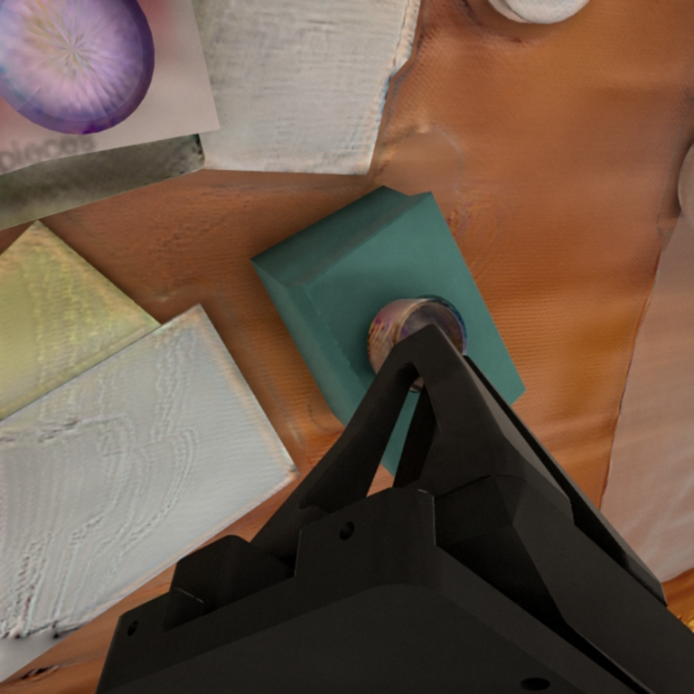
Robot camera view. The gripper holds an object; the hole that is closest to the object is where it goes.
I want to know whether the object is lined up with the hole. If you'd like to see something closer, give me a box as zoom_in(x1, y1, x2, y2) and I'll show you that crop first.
zoom_in(230, 240, 520, 530)
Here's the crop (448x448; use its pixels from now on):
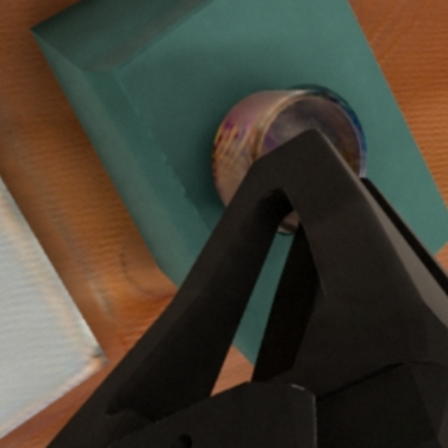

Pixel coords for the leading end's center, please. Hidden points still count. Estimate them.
[270, 159]

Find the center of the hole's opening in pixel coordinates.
[307, 162]

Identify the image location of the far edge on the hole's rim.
[367, 167]

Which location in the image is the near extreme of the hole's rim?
[243, 157]

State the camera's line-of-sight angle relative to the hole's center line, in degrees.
38.7°

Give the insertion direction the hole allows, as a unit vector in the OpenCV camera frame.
[-0.52, -0.05, 0.85]

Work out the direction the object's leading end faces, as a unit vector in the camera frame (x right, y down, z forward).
[-0.53, -0.05, 0.85]

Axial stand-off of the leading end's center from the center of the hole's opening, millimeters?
5.5 mm

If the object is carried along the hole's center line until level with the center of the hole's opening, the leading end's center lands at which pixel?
[253, 158]

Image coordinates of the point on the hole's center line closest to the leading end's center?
[325, 163]

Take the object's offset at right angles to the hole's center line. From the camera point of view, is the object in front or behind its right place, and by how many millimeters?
In front, 13.6 mm

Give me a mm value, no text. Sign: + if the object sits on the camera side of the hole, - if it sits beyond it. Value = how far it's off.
13.6
